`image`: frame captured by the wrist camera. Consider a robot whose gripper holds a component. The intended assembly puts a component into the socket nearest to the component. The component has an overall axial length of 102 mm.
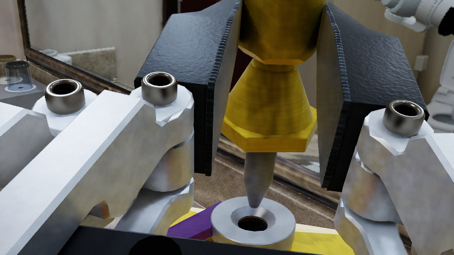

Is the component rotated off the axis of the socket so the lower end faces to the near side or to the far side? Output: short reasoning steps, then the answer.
If it were straight, the component would be seen about 58° from end-on
It's seen about 49° from end-on
Its rear end leans 58 - 49 = 9° to the near side, so its lower end points to the far side
Final answer: Far side

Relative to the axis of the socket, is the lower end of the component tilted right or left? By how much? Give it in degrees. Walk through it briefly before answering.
Lower end at [254, 204]
50 mm back along its center line: [272, 75]
If it were straight, that would be at [263, 65]
The difference has a component of 9.2 px right
At about 3.34 px/mm, that's 9.2 / 3.34 = 2.8 mm
Its rear end leans asin(2.8 / 50) = 3° that way, so its lower end points left
Final answer: Left, 3°

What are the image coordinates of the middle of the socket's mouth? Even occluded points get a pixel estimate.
[253, 217]

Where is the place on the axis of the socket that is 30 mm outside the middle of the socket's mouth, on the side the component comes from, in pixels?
[258, 140]

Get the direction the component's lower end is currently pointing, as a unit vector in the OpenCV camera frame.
[-0.07, 0.85, 0.52]

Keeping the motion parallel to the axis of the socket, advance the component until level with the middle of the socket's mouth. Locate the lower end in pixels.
[253, 215]
